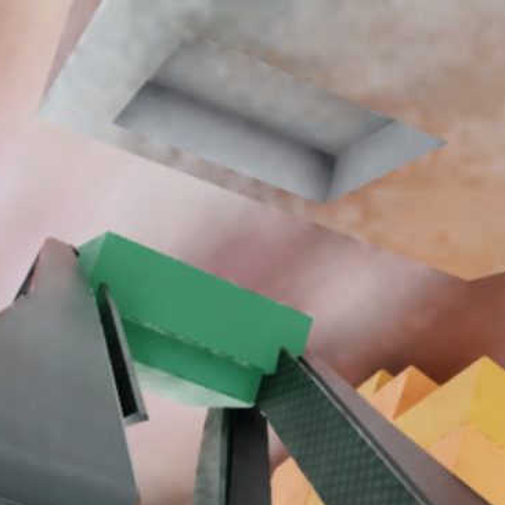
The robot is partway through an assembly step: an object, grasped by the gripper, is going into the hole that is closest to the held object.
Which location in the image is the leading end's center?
[174, 288]

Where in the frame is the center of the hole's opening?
[267, 131]

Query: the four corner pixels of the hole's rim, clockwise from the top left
[188, 30], [449, 142], [323, 204], [111, 122]

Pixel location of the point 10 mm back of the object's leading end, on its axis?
[152, 352]

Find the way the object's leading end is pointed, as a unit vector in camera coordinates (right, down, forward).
[0.29, -0.93, 0.23]

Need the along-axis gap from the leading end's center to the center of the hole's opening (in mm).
20.9

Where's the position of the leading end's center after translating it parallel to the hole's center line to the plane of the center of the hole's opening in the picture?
[209, 158]

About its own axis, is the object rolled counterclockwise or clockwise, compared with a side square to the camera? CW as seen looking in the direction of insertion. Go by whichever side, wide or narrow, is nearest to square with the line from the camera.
Clockwise

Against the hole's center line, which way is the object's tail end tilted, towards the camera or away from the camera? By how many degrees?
0.0°

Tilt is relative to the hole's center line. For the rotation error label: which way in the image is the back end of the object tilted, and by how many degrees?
Left, 3.0°

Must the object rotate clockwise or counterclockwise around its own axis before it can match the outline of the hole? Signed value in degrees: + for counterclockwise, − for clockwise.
3.2

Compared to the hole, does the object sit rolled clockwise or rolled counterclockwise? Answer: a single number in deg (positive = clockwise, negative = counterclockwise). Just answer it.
3.2

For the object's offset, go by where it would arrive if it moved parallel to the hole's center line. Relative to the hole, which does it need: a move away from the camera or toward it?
toward
